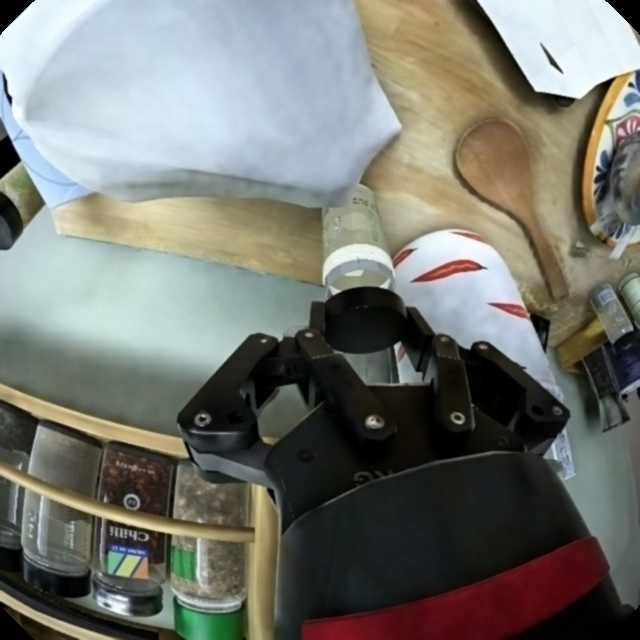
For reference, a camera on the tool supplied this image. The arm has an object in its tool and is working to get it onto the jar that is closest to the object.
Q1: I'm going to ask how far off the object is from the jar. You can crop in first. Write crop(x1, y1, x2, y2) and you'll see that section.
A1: crop(250, 230, 410, 390)
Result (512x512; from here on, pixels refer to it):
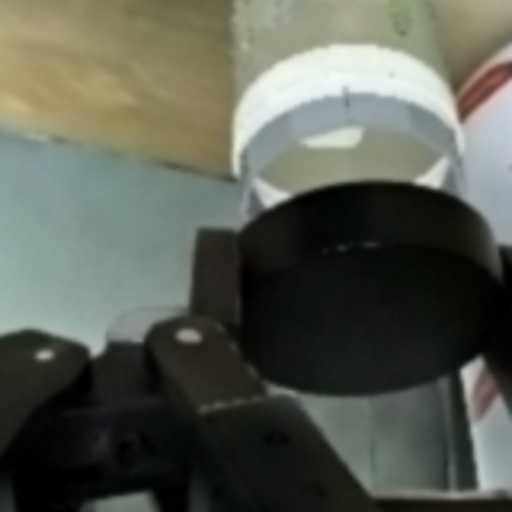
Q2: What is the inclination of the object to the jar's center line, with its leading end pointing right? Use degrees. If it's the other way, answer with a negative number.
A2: -0.5
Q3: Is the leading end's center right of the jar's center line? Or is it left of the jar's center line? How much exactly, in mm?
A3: left, 0.2 mm
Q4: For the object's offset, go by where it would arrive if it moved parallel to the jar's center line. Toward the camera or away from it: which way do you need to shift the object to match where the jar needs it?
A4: Away
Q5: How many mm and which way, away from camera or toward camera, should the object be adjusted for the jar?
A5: 1.9 mm away from the camera.
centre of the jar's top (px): (354, 202)
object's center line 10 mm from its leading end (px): (365, 316)
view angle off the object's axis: 54.5 degrees
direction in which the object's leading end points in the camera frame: [-0.01, -0.82, 0.57]
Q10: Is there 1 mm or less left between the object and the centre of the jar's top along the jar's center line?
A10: no
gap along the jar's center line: 17.7 mm
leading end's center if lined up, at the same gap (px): (362, 276)
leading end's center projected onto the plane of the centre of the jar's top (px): (352, 196)
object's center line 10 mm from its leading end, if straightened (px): (365, 316)
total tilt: 0.6 degrees
